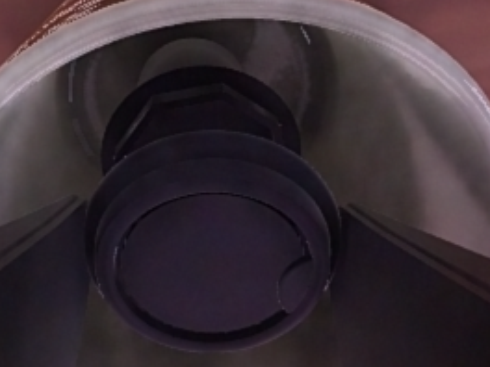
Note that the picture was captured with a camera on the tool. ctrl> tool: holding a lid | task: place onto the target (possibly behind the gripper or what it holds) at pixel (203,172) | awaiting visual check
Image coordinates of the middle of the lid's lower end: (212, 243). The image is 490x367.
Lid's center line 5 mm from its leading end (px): (212, 265)
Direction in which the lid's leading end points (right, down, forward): [-0.03, -0.31, 0.95]
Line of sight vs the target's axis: 31 deg
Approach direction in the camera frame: [-0.09, -0.31, 0.95]
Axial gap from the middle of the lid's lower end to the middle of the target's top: 20.8 mm
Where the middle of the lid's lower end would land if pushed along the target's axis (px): (202, 169)
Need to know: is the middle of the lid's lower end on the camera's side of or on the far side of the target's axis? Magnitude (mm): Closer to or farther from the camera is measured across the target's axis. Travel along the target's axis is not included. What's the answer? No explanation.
0.4 mm to the camera's side
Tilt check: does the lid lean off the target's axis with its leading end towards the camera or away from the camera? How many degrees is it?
0 deg
